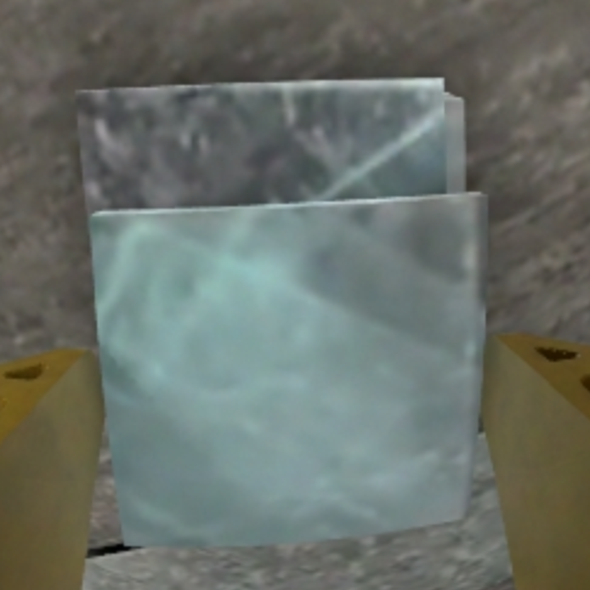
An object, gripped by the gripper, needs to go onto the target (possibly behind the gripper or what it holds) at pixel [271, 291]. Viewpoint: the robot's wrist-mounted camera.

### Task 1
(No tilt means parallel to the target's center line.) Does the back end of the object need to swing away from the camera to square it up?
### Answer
Yes

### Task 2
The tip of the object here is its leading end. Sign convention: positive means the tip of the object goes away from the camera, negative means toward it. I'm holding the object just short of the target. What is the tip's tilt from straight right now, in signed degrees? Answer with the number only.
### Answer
10

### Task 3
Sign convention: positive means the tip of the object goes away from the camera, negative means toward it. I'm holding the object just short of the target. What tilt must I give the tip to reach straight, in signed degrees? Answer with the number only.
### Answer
-10

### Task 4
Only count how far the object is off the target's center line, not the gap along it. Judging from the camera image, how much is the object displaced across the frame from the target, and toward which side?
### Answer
3.9 mm toward the right

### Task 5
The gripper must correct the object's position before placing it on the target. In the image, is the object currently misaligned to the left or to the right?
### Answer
To the right

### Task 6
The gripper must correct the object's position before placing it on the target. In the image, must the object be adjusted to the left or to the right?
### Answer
To the left

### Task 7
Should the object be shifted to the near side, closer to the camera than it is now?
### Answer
Yes

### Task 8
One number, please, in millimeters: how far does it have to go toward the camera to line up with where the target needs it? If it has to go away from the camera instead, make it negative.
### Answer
+15.0 mm
